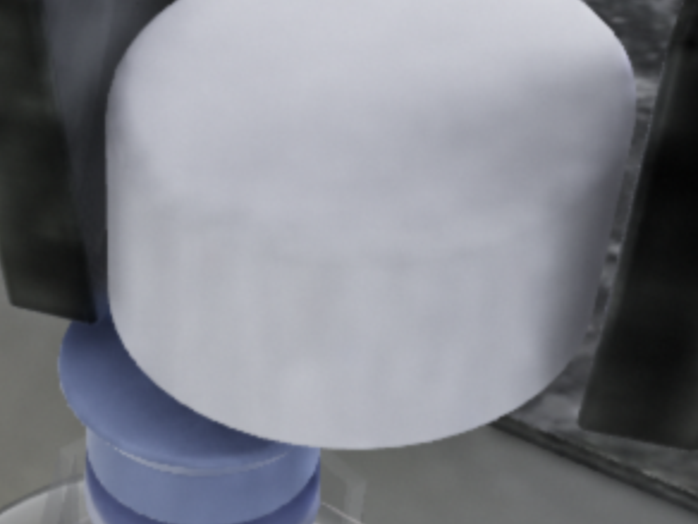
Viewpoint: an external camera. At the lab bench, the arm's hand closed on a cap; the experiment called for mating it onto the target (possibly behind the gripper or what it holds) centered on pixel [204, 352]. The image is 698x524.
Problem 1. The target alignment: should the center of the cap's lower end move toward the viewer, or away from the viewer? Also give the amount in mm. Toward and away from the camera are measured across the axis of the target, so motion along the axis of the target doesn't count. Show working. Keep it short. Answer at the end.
Bottom at x=341, y=281, target at x=204, y=352
Gap along the axis ≈ 3.3 mm
Pushed straight on, it lands at x=337, y=315
Its miss has a component of 41.5 px away from the viewer
Scale that way ≈ 9.66 px/mm
Offset = 41.5 / 9.66 = 4.3 mm
Final answer: 4.3 mm toward
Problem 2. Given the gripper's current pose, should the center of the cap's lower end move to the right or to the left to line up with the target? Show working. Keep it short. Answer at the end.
Bottom at x=341, y=281, target at x=204, y=352
Gap along the axis ≈ 3.3 mm
Pushed straight on, it lands at x=337, y=315
Its miss has a component of 130.8 px to the right
Scale that way ≈ 14.65 px/mm
Offset = 130.8 / 14.65 = 8.9 mm
Final answer: left
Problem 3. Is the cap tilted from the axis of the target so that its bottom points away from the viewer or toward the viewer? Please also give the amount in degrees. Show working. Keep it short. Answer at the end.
Bottom at x=341, y=281
10 mm back along its center line: x=352, y=171
If it were straight, that would be at x=353, y=169
The difference has a component of 2.0 px toward the viewer
At about 9.59 px/mm, that's 2.0 / 9.59 = 0.2 mm
Its upper end leans asin(0.2 / 10) = 1° that way, so its bottom points away from the viewer
Final answer: 1 degree away
